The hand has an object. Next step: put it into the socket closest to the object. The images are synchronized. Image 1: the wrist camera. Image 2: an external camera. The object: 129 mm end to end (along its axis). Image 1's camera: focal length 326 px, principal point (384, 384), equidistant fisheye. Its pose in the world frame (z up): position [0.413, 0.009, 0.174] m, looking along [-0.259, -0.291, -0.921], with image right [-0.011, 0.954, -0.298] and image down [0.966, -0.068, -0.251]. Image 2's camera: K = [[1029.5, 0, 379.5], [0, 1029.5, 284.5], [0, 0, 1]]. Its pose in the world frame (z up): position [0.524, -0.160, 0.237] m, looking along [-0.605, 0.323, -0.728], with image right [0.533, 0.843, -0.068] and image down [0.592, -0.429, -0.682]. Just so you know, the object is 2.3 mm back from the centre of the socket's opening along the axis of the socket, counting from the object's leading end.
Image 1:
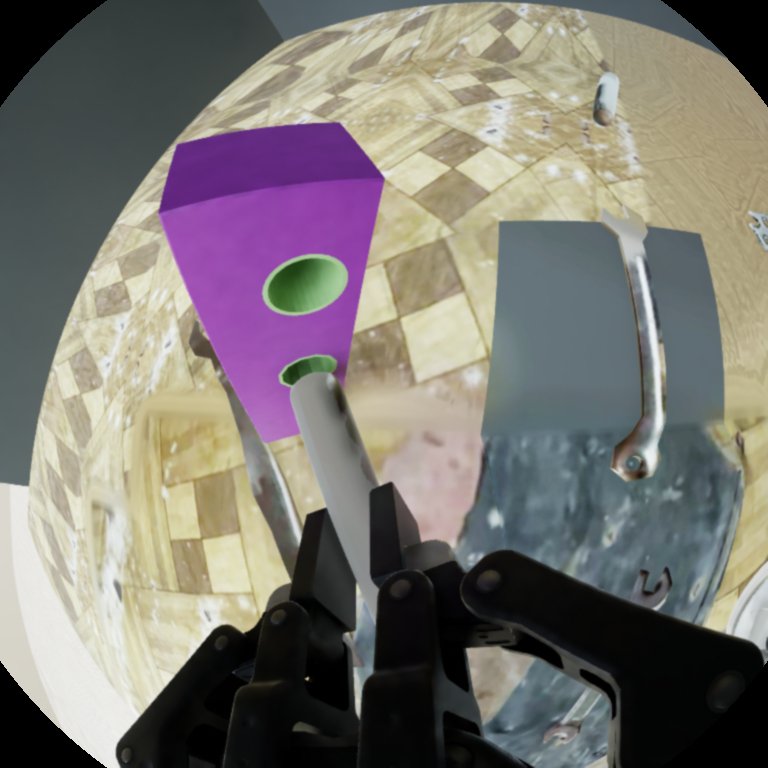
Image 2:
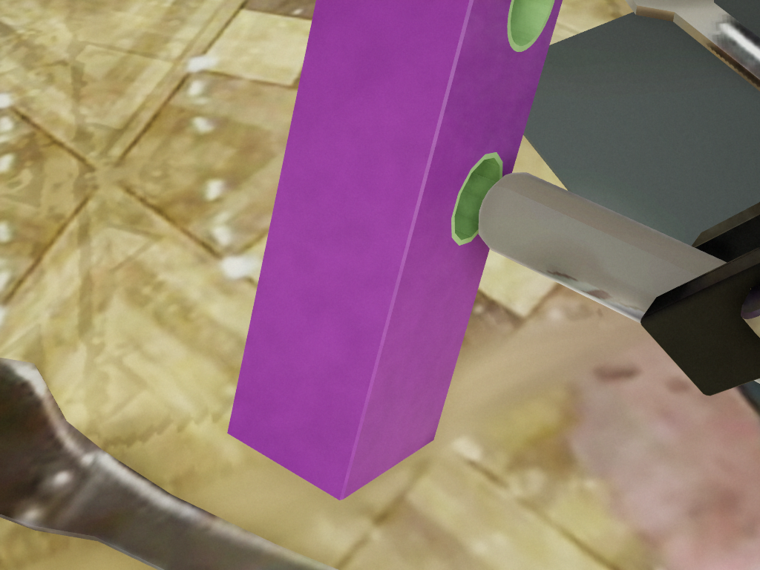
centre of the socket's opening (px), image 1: (308, 371)
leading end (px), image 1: (310, 376)
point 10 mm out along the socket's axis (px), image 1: (315, 395)
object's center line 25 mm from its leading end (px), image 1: (331, 439)
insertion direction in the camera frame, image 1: [-0.35, -0.87, 0.35]
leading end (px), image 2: (487, 200)
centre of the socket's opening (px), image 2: (477, 199)
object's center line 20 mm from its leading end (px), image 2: (561, 236)
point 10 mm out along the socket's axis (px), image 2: (514, 214)
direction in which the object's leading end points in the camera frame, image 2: [-0.81, -0.44, 0.39]
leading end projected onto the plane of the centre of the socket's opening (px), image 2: (478, 197)
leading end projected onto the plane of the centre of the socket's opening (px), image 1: (308, 371)
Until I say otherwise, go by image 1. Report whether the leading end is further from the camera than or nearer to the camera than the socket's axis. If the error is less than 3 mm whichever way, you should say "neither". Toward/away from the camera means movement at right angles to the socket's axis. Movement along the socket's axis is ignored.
neither
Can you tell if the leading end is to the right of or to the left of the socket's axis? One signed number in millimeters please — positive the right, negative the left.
0.3
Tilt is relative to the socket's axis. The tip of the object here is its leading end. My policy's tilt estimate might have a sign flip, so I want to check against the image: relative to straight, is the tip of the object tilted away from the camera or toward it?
The tip is tilted toward the camera.
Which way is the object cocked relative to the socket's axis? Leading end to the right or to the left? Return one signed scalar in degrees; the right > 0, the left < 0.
-1
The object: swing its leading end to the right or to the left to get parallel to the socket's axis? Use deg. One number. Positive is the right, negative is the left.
1
